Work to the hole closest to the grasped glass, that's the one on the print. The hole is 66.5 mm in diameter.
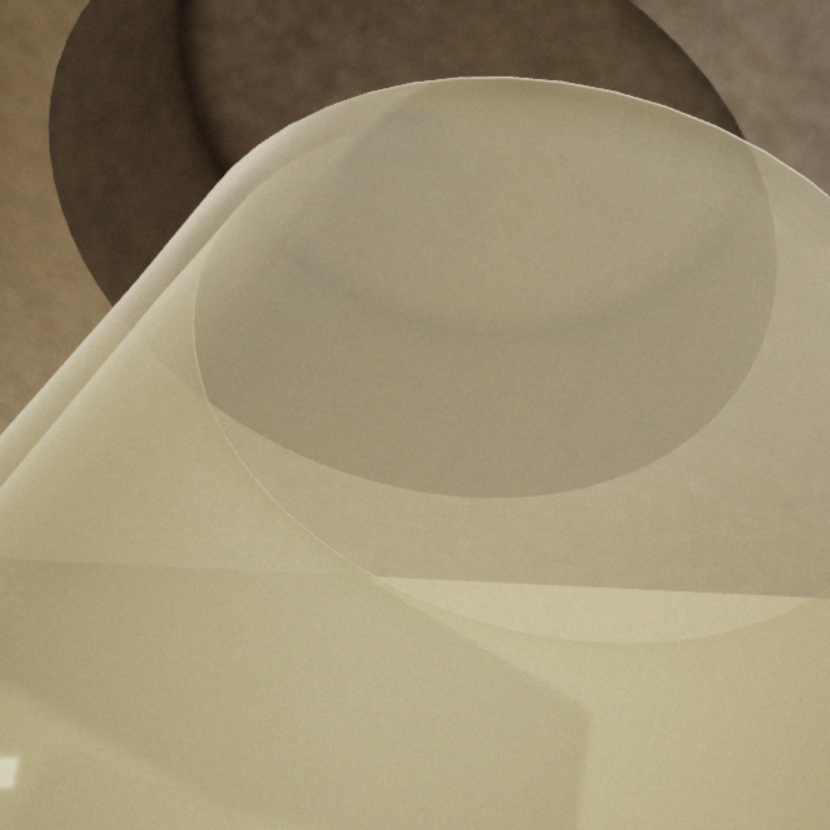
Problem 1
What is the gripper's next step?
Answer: Swing the grasped glass's tail end 3° right and 5° to the far side, pivoting on its leading end. Move the grasped glass 14.9 mm left. Then guide it straight in.
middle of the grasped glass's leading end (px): (516, 438)
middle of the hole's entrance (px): (390, 287)
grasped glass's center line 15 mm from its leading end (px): (472, 583)
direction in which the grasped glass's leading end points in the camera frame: [0.30, -0.69, 0.66]
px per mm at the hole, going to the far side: 7.6
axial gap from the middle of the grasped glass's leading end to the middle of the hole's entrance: 12.2 mm
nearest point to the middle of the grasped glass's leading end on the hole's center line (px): (350, 383)
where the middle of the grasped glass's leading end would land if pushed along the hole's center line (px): (541, 338)
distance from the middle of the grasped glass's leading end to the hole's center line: 14.9 mm
